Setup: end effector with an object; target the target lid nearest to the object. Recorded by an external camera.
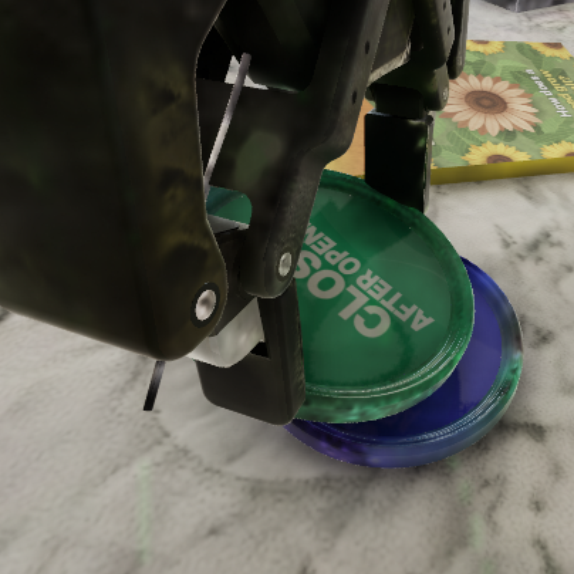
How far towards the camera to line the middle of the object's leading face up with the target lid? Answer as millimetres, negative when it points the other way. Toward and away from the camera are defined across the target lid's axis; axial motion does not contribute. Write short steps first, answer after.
Bottom at (329, 279), target lid at (392, 321)
Gap along the axis ≈ 21.2 mm
Pushed straight on, it lands at (328, 328)
Its miss has a component of 8.3 px nearer to the camera
Scale that way ≈ 2.48 px/mm
Offset = 8.3 / 2.48 = 3.3 mm
Final answer: -3.3
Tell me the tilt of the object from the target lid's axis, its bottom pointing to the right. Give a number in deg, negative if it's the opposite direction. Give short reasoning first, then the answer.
Bottom at (329, 279)
10 mm back along its center line: (339, 255)
If it were straight, that would be at (329, 253)
The difference has a component of 9.7 px to the right
At about 3.66 px/mm, that's 9.7 / 3.66 = 2.7 mm
Its top leans asin(2.7 / 10) = 16° that way, so its bottom points to the left
Final answer: -16
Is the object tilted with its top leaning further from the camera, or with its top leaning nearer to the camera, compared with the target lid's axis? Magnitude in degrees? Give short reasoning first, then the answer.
If it were straight, the object would be seen about 45° from end-on
It's seen about 44° from end-on
Its top leans 45 - 44 = 1° nearer to the camera, so its bottom points further from the camera
Final answer: nearer, 1 degree
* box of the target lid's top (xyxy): [251, 236, 521, 451]
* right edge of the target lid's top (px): (522, 325)
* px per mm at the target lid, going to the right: 3.1
